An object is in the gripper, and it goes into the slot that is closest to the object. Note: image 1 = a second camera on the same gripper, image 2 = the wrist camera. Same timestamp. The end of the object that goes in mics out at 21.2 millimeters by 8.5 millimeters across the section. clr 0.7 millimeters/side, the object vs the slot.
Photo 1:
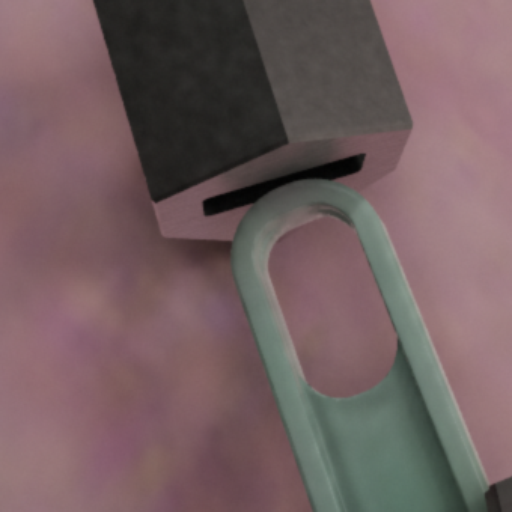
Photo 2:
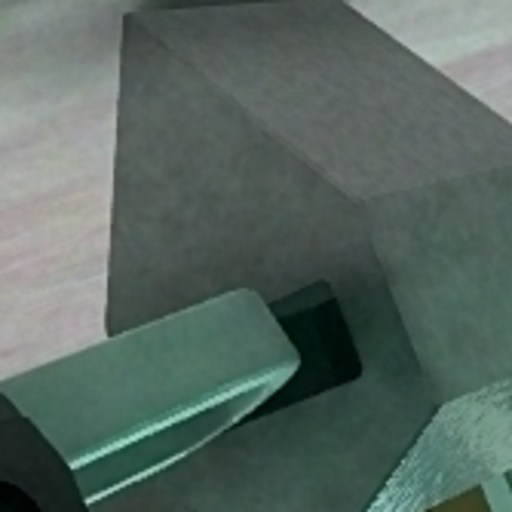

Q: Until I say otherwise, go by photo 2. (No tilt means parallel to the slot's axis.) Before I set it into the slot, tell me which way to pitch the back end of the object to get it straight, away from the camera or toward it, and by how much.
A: Toward the camera by 2.0°

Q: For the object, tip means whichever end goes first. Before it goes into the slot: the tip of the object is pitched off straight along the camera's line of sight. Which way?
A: Toward the lens

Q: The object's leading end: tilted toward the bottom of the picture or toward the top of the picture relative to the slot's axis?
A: Up

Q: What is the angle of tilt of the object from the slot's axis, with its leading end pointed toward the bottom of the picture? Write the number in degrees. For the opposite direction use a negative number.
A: -3.7

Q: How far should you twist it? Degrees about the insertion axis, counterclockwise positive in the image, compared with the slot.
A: -13.4

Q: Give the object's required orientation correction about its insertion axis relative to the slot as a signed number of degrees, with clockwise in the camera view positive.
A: 13.4°
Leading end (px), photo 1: [287, 191]
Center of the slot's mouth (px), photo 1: [284, 185]
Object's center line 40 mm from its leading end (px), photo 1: [393, 474]
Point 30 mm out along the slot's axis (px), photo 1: [352, 399]
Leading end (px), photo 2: [249, 359]
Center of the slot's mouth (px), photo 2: [258, 363]
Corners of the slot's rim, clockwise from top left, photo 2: [159, 353], [327, 276], [366, 375], [194, 444]
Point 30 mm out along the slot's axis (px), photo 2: [54, 430]
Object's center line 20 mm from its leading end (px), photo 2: [117, 416]
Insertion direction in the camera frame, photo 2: [0.67, -0.24, 0.71]
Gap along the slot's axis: 0.8 mm
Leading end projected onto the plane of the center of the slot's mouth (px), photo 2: [253, 357]
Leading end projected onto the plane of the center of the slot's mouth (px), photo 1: [286, 186]
